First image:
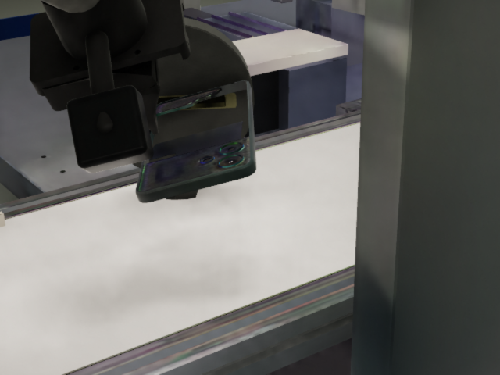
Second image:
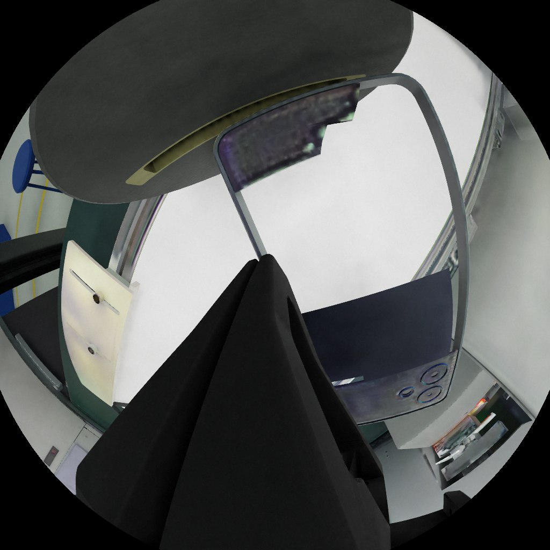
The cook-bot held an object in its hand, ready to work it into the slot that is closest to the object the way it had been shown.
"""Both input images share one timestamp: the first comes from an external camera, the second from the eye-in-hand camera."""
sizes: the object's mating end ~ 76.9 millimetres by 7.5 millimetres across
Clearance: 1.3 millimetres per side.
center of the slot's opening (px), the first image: (175, 103)
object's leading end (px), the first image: (202, 95)
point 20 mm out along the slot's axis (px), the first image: (174, 111)
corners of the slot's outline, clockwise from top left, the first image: (123, 99), (225, 94), (225, 106), (124, 111)
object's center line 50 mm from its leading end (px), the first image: (200, 116)
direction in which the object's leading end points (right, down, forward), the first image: [-0.02, -0.40, 0.92]
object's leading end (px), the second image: (312, 93)
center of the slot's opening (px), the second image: (245, 114)
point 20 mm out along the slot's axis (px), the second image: (270, 160)
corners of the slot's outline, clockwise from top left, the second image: (141, 169), (348, 77), (340, 90), (155, 173)
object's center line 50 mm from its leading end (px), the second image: (370, 232)
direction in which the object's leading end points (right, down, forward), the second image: [-0.38, -0.88, -0.27]
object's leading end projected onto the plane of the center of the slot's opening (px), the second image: (305, 83)
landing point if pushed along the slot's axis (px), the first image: (202, 93)

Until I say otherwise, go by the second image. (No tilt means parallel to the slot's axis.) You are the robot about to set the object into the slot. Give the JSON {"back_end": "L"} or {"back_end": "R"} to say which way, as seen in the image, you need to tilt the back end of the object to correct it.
{"back_end": "R"}

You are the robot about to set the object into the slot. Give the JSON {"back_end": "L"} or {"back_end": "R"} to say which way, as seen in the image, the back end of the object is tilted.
{"back_end": "L"}

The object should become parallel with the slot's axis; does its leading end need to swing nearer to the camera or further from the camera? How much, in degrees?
nearer, 1°

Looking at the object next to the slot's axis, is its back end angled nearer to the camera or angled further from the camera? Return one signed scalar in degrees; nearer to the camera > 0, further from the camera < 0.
1

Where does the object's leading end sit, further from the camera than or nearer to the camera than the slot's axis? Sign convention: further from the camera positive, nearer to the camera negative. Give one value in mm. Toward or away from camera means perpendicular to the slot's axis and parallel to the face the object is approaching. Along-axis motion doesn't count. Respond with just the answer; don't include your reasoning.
-0.3

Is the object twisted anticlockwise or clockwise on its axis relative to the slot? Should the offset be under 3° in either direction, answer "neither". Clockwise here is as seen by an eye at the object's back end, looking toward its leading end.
anticlockwise

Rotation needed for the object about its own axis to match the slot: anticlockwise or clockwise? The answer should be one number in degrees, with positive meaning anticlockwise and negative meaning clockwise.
-14

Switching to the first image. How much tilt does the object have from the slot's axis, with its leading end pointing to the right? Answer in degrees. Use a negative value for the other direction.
3

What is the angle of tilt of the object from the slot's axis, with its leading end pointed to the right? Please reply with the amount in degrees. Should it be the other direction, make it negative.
3
